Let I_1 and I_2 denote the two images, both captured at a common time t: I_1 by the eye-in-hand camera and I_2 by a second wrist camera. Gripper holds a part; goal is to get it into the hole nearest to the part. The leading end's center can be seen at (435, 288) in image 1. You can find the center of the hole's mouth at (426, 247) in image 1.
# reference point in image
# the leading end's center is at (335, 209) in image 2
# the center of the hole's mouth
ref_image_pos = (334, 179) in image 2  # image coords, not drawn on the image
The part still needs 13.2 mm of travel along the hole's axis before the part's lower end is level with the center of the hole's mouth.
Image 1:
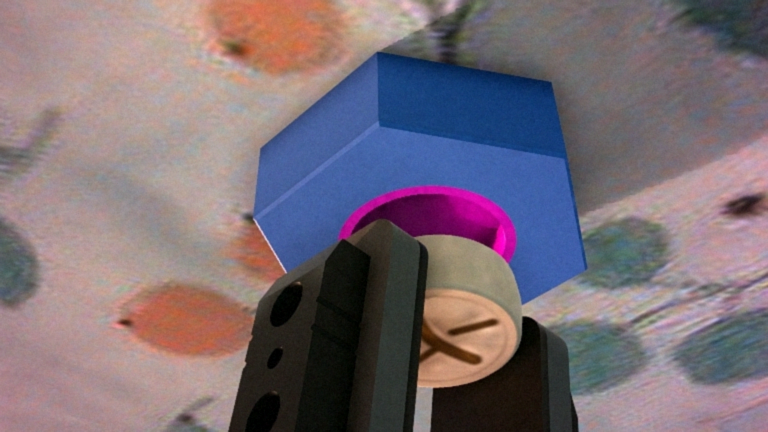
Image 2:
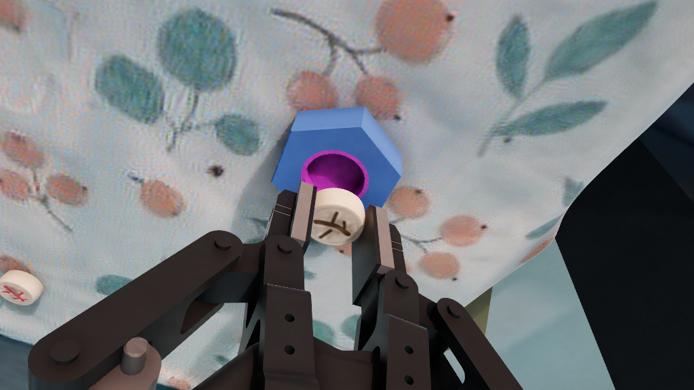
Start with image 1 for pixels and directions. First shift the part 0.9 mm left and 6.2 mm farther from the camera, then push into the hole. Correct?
Not yet. Swing the part's tail end 4.3° farther from the camera, pivoting on its leading end. Then make that move, and slide it straight in.
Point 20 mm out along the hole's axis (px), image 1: (432, 348)
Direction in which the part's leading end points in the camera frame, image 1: [0.00, -0.70, 0.71]
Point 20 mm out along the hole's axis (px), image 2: (328, 208)
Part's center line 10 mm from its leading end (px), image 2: (333, 226)
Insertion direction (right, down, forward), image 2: [0.10, -0.60, 0.79]
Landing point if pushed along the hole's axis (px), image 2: (339, 190)
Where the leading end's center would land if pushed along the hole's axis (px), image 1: (430, 222)

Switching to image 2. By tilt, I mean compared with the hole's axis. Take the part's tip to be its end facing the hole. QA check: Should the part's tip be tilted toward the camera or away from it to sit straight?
The tip should be tilted 3.0° away from the camera.

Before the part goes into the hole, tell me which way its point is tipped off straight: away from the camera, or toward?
Toward
